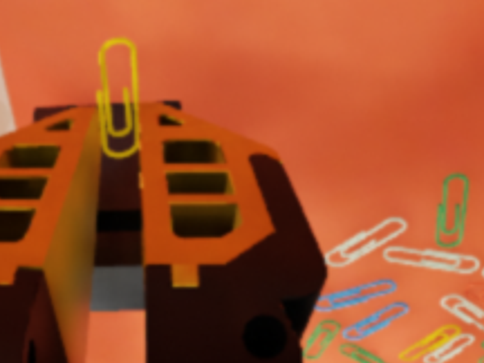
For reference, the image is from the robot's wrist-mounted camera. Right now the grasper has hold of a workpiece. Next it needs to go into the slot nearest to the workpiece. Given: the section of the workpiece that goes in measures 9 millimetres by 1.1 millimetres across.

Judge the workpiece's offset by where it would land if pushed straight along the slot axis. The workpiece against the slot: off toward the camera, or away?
away

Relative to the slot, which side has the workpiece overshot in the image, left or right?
Right

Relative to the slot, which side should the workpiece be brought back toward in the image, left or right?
Left

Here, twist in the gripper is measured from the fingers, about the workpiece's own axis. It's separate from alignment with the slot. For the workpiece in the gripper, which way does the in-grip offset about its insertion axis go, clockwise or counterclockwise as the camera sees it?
counterclockwise

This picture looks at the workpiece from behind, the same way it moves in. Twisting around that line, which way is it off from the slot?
Counterclockwise.

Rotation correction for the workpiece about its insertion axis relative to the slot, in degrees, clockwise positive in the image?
+12.1

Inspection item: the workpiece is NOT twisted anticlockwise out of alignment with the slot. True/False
False
